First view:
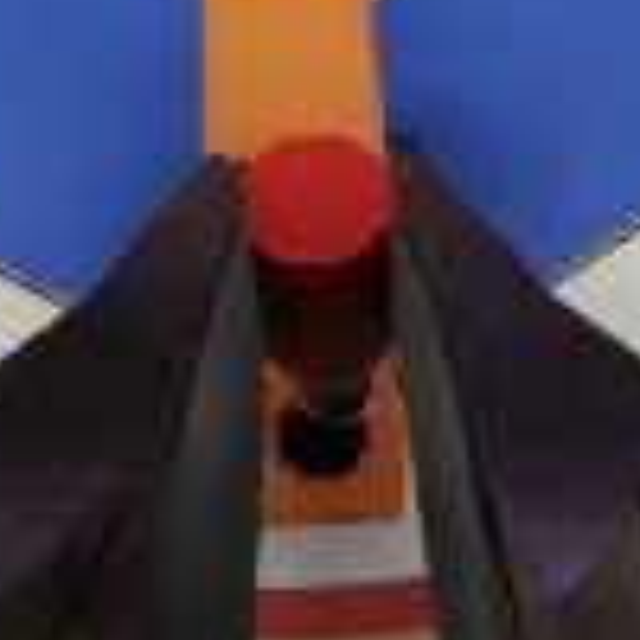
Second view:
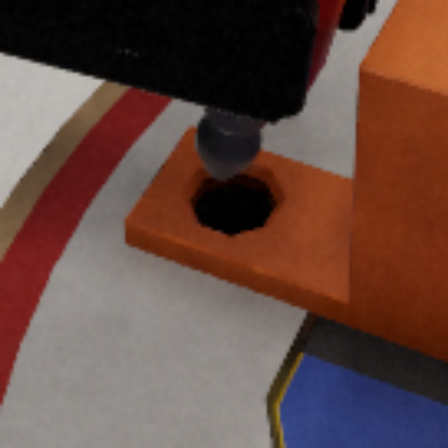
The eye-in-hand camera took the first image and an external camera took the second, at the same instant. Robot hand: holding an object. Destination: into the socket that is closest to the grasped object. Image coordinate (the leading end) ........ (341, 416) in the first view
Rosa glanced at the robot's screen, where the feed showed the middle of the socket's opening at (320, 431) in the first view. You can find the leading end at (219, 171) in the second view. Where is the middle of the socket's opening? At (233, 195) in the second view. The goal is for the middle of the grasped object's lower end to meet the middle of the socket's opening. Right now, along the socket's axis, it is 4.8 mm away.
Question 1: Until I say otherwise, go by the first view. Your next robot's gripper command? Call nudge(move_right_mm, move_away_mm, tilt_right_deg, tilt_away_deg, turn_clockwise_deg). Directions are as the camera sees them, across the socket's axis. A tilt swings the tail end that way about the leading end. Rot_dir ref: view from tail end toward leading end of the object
nudge(-2.1, 0.7, -2, -12, 0)
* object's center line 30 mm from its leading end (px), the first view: (314, 208)
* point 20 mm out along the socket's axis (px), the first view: (302, 350)
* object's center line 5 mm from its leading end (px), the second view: (229, 133)
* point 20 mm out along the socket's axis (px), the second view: (233, 25)
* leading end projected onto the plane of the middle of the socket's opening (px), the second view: (219, 210)
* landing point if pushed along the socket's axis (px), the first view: (344, 434)
